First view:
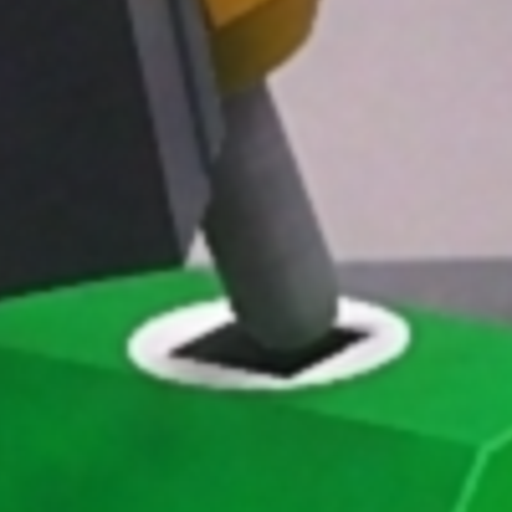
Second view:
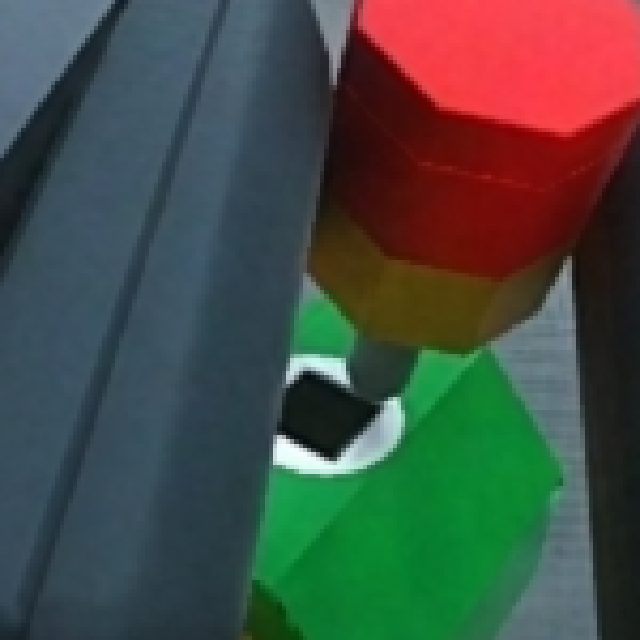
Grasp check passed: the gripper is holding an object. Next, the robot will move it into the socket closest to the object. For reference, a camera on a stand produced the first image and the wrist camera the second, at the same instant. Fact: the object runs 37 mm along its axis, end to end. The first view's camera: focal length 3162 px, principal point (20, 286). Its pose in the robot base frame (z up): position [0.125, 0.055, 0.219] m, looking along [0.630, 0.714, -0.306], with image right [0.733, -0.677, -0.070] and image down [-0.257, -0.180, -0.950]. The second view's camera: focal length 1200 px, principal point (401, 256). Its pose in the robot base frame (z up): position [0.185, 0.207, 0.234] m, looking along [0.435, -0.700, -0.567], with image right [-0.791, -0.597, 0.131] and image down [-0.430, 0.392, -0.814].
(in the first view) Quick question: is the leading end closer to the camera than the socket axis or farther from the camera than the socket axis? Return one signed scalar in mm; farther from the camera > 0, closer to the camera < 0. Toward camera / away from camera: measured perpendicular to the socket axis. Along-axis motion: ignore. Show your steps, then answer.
The first view: leading end at (300, 335), socket at (268, 340)
The second view: leading end at (373, 384), socket at (319, 411)
Let g be the gap along the axis, d the offset away from the first view's camera, and s the offset to the right in the first view
s ≈ 1.5 mm
In the first view it looks 0.2 mm out along the axis: 0.95 g + 0.33 d = 0.2
In the second view it looks 3.8 mm across the axis (right is positive): -0.99 d - 0.14 s = 3.8
Solving: g = 1.6 mm, d = -4.1 mm
So: -4.1
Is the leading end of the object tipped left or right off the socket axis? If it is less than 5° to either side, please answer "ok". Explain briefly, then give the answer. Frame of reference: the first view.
Leading end at (300, 335)
10 mm back along its center line: (225, 135)
If it were straight, that would be at (291, 119)
The difference has a component of 66.0 px left
At about 22.95 px/mm, that's 66.0 / 22.95 = 2.9 mm
Its rear end leans asin(2.9 / 10) = 17° that way, so its leading end points right
So: Right
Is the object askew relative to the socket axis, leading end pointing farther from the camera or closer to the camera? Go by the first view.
Farther
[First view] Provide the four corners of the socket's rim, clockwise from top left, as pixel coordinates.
(167, 349), (253, 309), (369, 331), (284, 373)
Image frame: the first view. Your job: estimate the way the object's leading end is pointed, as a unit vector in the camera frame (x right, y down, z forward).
[0.36, 0.88, 0.32]
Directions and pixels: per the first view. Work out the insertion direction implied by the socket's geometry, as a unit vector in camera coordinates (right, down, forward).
[0.07, 0.95, 0.31]
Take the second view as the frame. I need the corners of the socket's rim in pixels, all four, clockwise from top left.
(257, 417), (307, 371), (379, 407), (331, 456)
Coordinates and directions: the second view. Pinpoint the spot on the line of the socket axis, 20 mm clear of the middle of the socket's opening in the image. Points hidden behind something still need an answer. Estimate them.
(347, 189)
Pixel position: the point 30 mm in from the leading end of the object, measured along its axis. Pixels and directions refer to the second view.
(474, 110)
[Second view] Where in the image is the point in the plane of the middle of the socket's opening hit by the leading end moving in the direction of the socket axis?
(370, 400)
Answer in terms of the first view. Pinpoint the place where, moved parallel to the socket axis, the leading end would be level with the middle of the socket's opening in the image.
(302, 368)
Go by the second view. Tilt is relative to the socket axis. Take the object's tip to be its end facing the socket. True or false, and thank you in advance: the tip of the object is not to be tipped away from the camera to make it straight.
True
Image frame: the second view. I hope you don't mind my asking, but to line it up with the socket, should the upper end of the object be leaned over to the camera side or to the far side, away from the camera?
Far side
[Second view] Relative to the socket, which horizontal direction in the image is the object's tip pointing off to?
Left
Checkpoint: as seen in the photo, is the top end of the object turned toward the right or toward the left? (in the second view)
right
